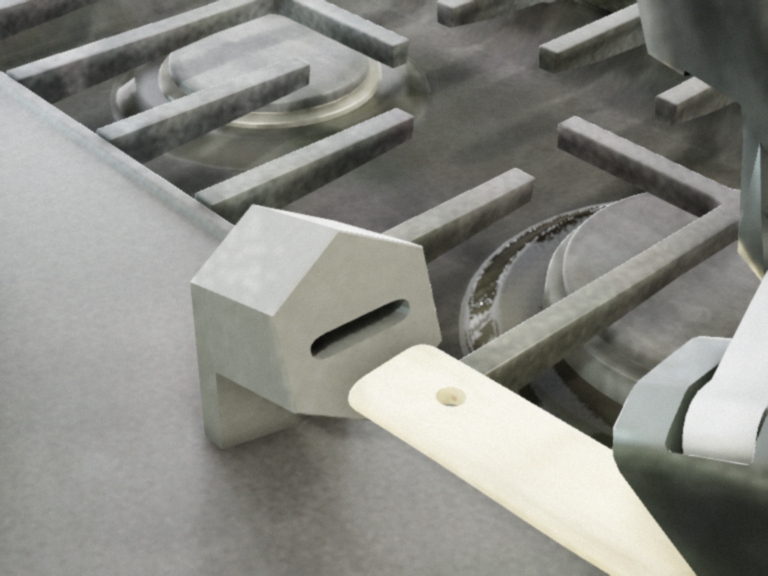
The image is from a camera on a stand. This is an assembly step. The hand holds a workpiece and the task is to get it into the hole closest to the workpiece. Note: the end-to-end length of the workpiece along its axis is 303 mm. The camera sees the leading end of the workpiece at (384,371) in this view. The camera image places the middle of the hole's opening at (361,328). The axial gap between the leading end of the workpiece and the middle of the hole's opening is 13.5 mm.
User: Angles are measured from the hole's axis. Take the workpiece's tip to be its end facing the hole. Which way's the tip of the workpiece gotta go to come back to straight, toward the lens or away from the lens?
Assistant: Away
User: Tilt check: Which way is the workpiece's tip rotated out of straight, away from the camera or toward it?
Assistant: The tip is rotated 19.8° toward the camera.
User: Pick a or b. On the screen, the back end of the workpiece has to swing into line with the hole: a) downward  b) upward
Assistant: b
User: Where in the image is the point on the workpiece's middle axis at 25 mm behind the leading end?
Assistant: (474,424)
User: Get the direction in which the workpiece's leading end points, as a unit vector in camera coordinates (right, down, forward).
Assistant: [-0.73, -0.40, 0.55]
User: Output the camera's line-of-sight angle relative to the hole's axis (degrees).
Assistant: 36.7
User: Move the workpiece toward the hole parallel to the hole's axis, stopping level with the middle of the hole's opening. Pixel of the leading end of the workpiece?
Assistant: (350,356)
